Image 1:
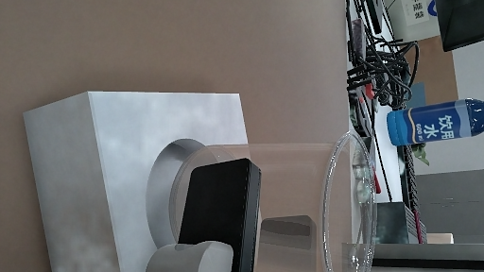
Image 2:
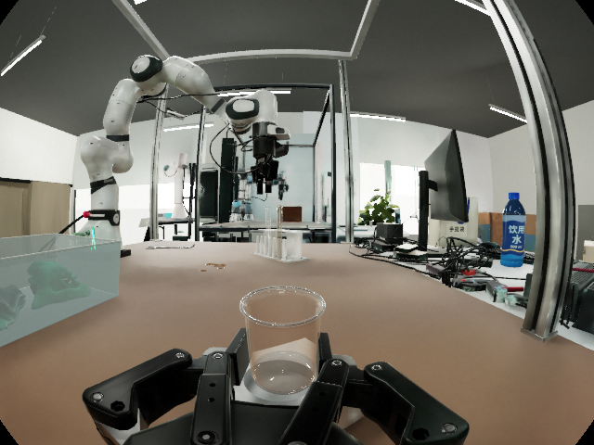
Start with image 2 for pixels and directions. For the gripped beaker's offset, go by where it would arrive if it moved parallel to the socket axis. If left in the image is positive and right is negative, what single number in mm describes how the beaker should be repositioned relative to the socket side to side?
+3.2 mm
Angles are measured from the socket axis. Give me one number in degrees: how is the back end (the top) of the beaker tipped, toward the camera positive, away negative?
+8°
